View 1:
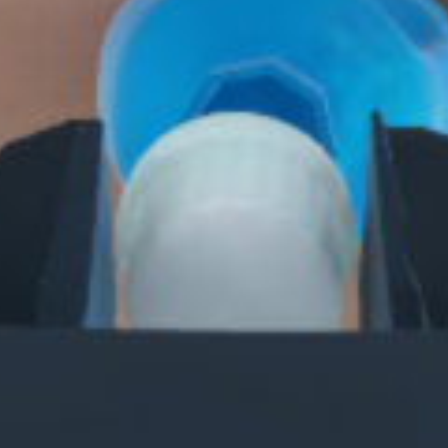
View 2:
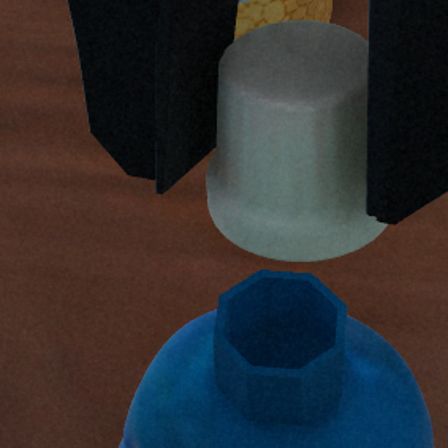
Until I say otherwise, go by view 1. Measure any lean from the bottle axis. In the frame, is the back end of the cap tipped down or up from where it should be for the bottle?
down
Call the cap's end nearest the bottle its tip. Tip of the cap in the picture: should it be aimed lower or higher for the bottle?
lower
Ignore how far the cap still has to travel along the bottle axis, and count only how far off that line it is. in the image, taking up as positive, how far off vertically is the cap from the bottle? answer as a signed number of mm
-6.2 mm
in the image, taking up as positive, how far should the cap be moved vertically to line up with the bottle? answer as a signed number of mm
+6.2 mm
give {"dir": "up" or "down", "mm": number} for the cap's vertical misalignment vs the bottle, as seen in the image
{"dir": "down", "mm": 6.2}
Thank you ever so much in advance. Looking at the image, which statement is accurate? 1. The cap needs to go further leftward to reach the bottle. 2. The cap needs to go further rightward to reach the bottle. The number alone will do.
2
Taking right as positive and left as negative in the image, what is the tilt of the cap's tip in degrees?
-3°
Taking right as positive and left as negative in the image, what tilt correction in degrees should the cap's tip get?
3°
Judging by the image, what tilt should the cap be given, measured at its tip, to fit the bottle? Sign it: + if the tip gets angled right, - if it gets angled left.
3°
